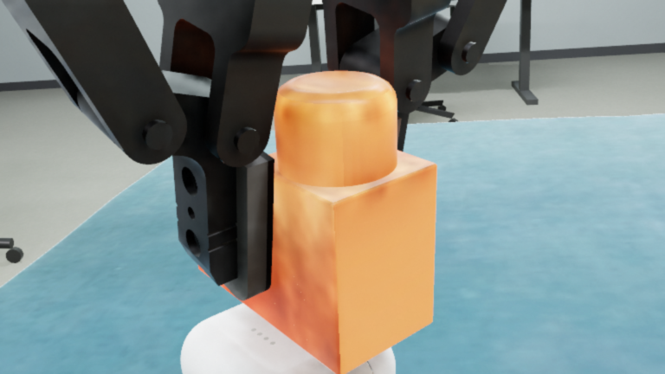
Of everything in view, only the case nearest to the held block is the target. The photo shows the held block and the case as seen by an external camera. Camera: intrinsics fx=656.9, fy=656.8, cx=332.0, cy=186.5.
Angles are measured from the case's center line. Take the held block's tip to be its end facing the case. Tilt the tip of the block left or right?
Right

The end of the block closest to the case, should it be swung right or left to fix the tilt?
It should be swung right.

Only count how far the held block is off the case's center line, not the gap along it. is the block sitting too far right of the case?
yes

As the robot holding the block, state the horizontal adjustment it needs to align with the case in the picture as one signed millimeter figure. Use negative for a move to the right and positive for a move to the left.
+7.3 mm

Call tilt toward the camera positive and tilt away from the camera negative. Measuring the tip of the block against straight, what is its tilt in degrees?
-5°

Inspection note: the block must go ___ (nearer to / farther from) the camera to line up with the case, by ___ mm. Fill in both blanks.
Farther from, 1.0 mm

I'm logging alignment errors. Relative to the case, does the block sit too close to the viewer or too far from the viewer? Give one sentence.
It sits too close to the viewer.
